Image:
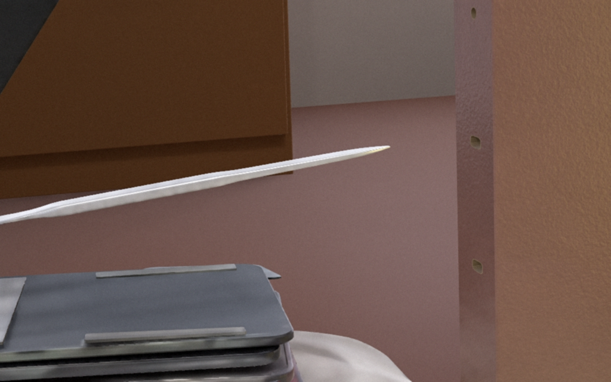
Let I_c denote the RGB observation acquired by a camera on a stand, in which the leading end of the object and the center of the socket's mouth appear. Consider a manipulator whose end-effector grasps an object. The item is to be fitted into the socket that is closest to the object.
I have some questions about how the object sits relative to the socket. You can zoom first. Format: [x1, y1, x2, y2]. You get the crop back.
[250, 10, 510, 270]
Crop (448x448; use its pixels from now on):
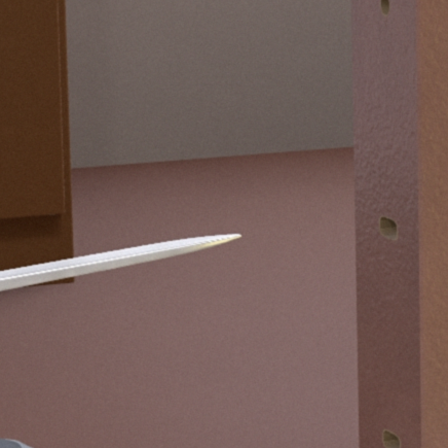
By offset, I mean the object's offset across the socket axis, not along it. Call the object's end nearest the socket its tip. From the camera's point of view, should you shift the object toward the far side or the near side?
The near side
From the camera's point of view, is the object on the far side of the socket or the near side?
The far side
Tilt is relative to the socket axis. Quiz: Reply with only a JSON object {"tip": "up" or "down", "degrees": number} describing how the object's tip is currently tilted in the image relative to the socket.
{"tip": "up", "degrees": 3.9}
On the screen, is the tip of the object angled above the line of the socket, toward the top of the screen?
Yes
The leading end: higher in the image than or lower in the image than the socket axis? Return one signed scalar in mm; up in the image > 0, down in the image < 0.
1.6
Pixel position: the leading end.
[240, 235]
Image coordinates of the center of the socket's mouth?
[388, 228]
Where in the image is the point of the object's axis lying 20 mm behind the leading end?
[129, 256]
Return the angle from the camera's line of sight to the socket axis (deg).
64.9
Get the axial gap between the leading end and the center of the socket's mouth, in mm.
26.2
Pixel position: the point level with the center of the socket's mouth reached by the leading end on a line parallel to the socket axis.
[381, 219]
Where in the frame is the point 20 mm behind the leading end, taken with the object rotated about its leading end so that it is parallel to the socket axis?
[129, 248]
